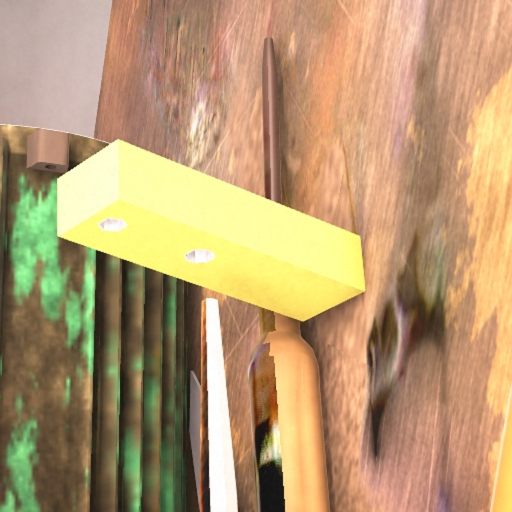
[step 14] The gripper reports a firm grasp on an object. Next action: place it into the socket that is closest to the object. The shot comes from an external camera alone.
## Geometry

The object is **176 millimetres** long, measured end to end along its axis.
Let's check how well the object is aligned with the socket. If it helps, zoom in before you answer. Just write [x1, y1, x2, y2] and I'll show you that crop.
[110, 230, 280, 400]
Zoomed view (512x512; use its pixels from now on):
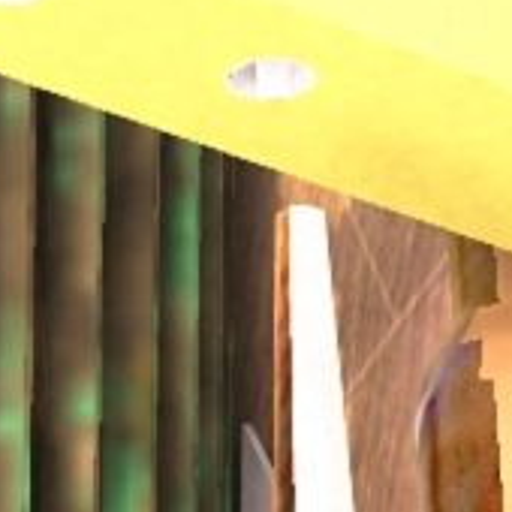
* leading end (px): x=300, y=216
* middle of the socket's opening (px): x=270, y=79
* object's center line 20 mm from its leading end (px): x=307, y=375
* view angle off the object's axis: 65°
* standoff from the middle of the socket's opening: 18.2 mm
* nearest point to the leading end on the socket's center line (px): x=275, y=219
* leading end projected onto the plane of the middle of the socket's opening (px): x=294, y=76
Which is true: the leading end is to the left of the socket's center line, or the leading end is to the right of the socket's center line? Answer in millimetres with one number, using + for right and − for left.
2.9
